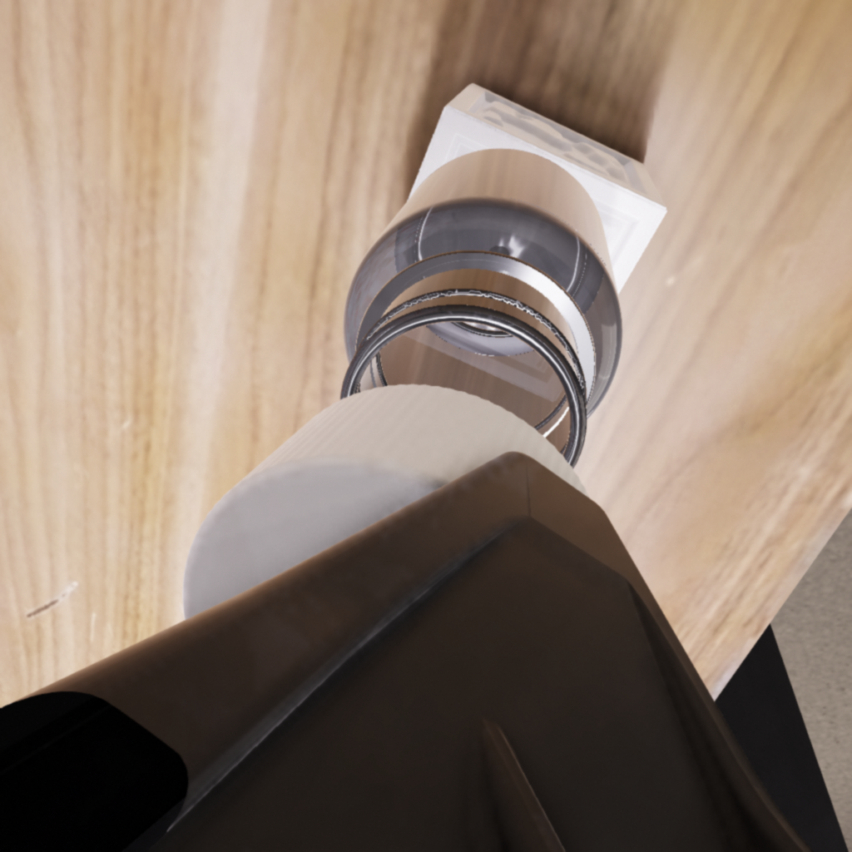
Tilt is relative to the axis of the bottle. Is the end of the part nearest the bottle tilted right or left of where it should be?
right
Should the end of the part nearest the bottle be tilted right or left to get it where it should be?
left
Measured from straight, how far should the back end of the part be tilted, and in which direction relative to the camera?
6°, away from the camera
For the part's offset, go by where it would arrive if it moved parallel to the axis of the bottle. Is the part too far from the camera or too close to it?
Too far from the camera, by 2 mm.
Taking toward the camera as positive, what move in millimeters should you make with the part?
2 mm
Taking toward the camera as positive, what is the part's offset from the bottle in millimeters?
-2 mm
